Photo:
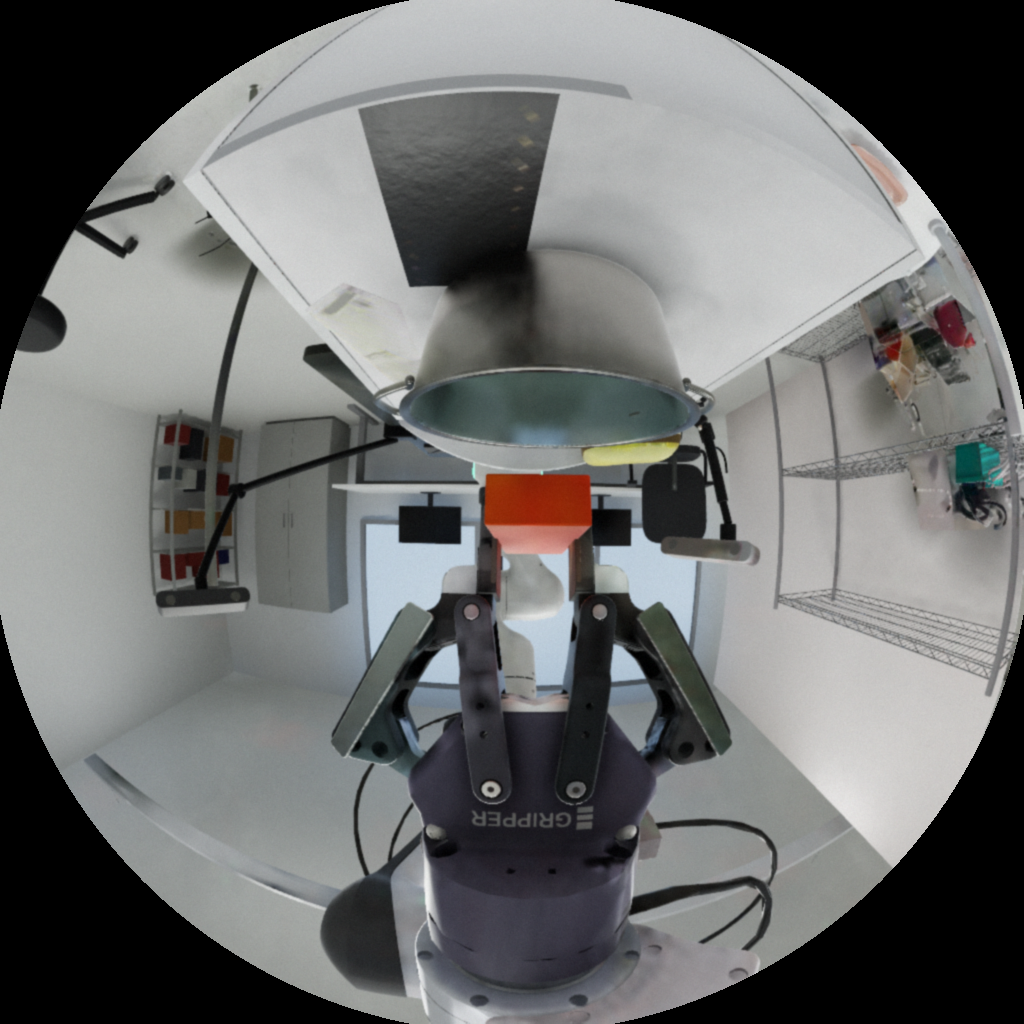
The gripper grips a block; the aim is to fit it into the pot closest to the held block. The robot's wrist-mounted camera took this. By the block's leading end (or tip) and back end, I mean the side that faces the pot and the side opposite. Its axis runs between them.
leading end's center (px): (535,507)
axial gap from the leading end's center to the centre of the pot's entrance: 36.4 mm
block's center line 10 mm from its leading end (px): (534,532)
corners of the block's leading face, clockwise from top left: (485,472), (590,474), (562,526), (505,525)
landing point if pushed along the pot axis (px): (535,417)
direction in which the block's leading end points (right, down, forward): [0.02, -0.98, 0.20]
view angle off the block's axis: 77 deg

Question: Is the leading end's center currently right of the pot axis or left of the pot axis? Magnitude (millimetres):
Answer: left, 5.5 mm

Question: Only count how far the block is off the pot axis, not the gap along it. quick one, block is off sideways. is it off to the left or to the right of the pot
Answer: to the left

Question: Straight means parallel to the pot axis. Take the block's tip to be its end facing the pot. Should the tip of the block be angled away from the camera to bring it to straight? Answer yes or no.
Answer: no

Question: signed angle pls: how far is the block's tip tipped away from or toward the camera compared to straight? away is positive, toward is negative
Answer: +11°

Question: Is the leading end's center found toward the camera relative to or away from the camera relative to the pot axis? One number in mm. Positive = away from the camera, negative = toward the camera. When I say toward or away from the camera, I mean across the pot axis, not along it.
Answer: -7.0

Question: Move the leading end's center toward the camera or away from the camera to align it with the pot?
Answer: away
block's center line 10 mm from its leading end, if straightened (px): (534,532)
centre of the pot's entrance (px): (549,421)
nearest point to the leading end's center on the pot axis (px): (548,507)
